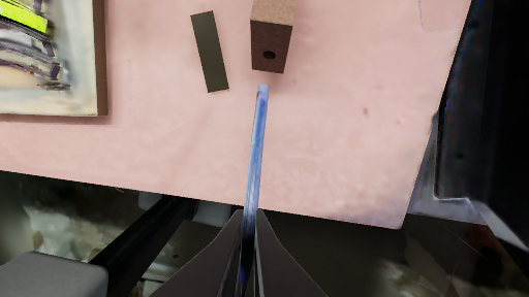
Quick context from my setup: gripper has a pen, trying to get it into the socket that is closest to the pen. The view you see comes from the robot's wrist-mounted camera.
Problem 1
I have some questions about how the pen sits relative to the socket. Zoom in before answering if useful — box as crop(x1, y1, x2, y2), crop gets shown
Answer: crop(200, 20, 320, 140)
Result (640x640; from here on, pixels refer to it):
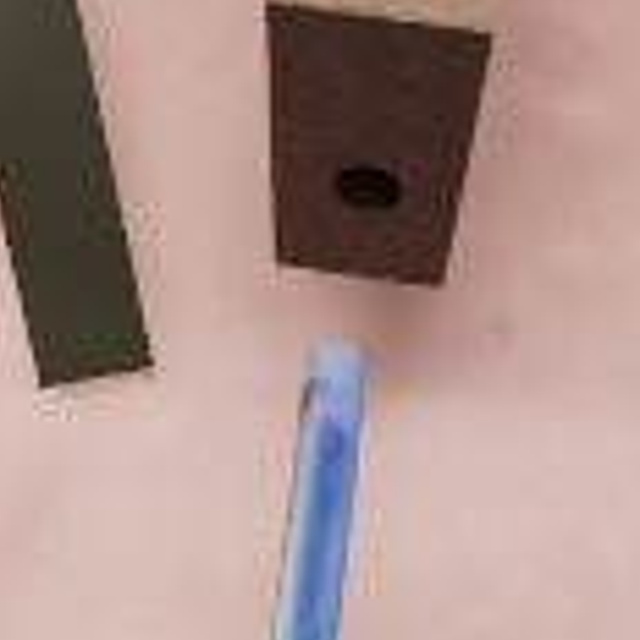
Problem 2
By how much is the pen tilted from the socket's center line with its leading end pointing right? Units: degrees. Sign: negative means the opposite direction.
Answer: -3
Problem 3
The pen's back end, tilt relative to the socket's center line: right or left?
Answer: right
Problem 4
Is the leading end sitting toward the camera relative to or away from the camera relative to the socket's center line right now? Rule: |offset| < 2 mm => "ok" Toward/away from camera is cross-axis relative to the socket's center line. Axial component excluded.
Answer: away
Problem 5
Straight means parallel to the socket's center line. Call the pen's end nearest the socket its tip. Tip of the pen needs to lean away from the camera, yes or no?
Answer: No
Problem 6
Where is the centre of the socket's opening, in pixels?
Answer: [367, 188]
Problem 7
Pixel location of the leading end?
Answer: [336, 360]
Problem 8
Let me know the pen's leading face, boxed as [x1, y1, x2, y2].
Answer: [305, 341, 367, 378]
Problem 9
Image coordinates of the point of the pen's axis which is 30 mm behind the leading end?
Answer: [313, 585]
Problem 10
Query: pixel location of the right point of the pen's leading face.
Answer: [367, 364]
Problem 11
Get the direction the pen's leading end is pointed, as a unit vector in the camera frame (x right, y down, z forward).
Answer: [0.08, -0.94, 0.34]
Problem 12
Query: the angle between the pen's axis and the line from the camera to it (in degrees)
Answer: 55 deg
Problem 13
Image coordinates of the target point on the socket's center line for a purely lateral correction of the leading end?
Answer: [341, 347]
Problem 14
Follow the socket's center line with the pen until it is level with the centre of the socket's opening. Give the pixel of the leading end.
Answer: [361, 204]
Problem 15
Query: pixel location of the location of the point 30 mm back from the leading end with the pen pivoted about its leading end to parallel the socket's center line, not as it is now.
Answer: [299, 590]
